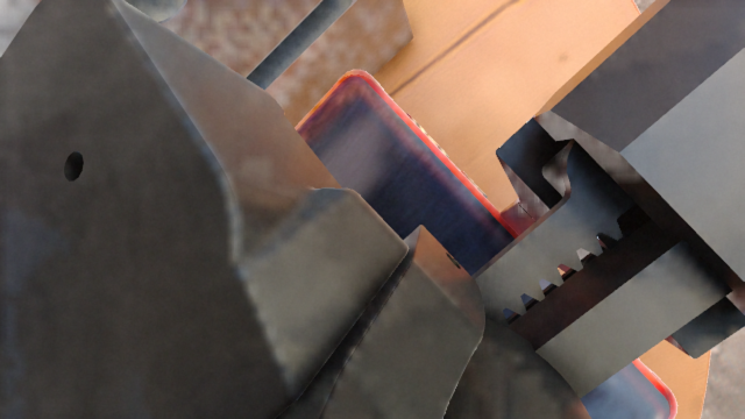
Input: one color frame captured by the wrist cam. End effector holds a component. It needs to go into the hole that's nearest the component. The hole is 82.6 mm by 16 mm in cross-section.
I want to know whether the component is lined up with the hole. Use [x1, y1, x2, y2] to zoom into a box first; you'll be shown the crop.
[140, 0, 440, 300]
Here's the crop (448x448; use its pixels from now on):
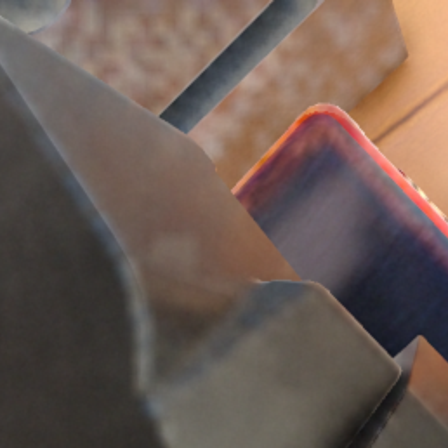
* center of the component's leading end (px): (230, 195)
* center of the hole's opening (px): (196, 102)
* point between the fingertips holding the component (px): (438, 434)
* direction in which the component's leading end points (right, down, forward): [-0.65, -0.74, 0.15]
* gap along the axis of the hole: 19.3 mm
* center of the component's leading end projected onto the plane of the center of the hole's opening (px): (190, 144)
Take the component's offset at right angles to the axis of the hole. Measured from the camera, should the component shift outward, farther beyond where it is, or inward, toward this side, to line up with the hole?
Inward
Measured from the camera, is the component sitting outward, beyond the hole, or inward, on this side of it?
Outward
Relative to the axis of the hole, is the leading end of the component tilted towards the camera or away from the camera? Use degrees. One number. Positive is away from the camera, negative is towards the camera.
3.2
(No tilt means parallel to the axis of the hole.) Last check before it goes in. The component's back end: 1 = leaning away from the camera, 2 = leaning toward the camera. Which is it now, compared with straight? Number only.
2
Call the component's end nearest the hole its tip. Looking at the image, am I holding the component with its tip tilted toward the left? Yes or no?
Yes
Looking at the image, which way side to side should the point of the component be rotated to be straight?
Right
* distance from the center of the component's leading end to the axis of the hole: 18.2 mm
